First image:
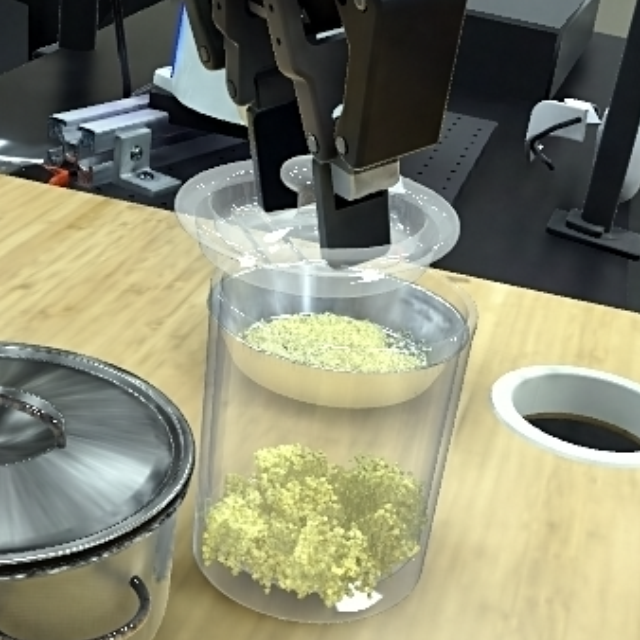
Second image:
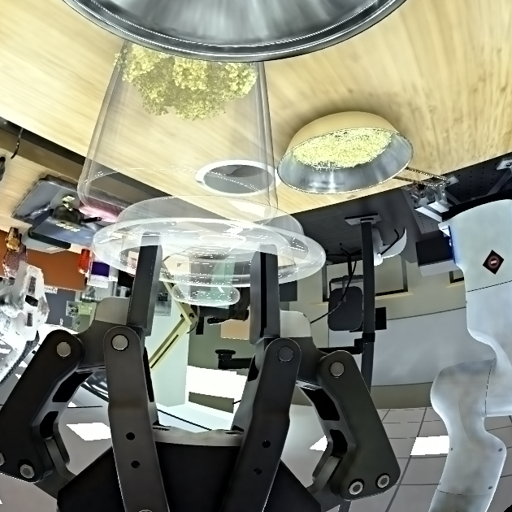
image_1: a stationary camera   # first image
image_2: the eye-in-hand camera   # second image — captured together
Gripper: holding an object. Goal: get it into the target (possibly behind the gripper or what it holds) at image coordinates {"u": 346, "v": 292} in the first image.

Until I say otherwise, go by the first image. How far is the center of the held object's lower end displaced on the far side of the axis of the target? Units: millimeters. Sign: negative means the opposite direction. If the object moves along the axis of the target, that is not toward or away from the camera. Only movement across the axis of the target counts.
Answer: 9.9
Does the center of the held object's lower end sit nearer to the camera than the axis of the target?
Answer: No
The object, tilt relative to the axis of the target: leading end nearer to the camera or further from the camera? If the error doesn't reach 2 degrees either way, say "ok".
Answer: Further
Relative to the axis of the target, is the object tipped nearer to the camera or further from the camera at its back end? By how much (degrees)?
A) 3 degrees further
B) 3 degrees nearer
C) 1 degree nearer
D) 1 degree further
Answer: B
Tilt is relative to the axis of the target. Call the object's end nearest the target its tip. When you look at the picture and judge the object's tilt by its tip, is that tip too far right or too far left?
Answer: The tip is too far right.
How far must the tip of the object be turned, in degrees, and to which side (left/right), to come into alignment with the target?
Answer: 2 degrees, left
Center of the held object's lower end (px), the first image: (315, 250)
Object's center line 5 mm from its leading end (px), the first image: (317, 236)
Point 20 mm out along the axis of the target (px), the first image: (354, 234)
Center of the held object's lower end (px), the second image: (209, 232)
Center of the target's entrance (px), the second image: (176, 212)
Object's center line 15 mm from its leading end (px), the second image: (207, 267)
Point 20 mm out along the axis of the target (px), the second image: (172, 257)
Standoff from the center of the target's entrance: 9.0 mm
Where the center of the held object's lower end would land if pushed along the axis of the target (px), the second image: (210, 211)
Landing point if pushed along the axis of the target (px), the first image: (312, 275)
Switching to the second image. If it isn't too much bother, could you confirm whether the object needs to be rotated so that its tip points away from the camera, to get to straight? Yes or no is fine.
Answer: No
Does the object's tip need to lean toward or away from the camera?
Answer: It needs to lean toward the camera.
